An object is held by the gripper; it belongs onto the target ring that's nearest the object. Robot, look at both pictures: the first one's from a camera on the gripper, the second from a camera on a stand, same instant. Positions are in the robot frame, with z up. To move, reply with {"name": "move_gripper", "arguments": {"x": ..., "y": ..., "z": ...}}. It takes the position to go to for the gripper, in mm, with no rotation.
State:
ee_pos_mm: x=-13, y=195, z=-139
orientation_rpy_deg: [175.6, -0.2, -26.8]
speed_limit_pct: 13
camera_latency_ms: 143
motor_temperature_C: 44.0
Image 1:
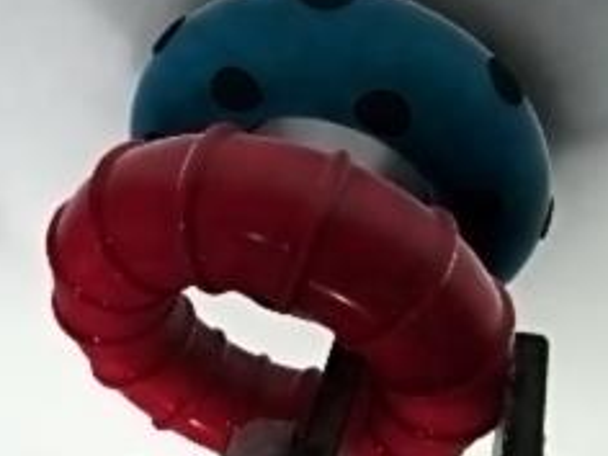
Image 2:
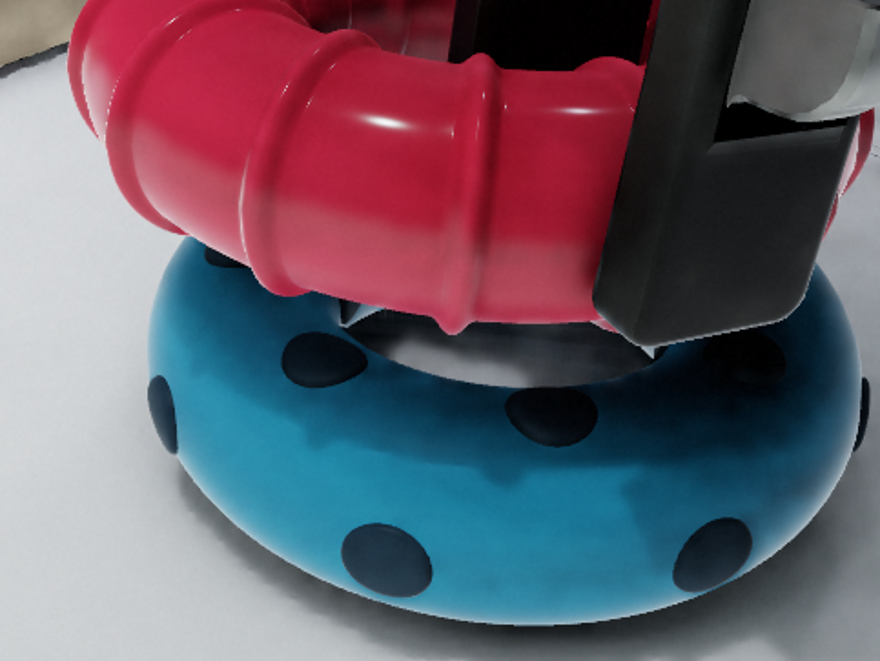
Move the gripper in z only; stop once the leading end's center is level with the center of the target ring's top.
{"name": "move_gripper", "arguments": {"x": -13, "y": 195, "z": -149}}

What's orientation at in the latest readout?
[175.6, -0.2, -26.8]
